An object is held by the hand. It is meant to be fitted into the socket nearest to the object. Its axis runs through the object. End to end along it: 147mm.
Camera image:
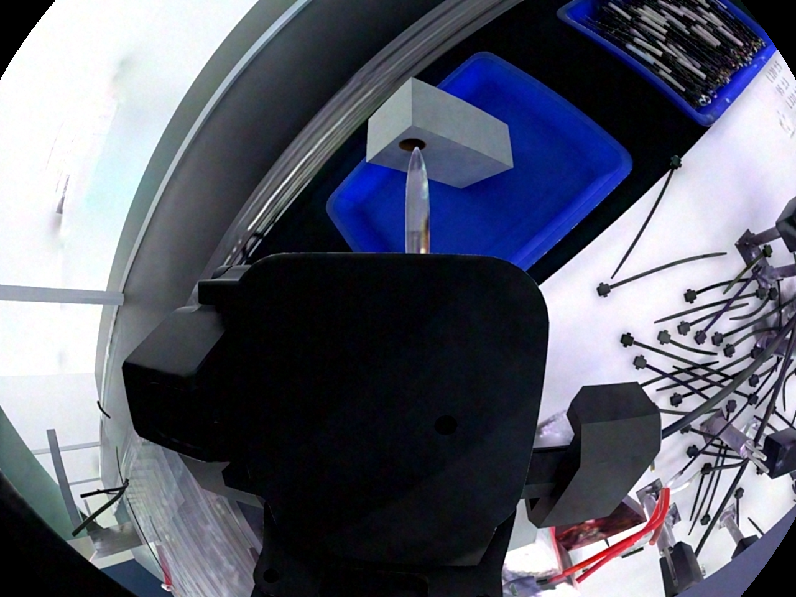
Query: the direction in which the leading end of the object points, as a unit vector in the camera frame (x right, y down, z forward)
[0.01, -0.99, 0.12]

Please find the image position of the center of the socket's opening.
[412, 145]

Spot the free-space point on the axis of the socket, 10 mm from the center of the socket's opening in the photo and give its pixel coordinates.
[412, 158]

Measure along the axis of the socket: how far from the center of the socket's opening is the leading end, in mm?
3.3 mm

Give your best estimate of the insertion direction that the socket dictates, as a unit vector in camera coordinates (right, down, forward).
[0.01, -1.00, 0.04]

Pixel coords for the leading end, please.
[416, 147]

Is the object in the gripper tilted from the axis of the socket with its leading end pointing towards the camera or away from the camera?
Away

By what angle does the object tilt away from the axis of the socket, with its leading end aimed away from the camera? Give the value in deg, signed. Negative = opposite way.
5.0

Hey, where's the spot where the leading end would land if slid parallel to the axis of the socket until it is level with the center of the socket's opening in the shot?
[416, 143]

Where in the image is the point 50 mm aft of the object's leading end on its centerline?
[417, 218]

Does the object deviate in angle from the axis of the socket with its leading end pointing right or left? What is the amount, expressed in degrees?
Left, 0.2°

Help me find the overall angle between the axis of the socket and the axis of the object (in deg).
5.0°
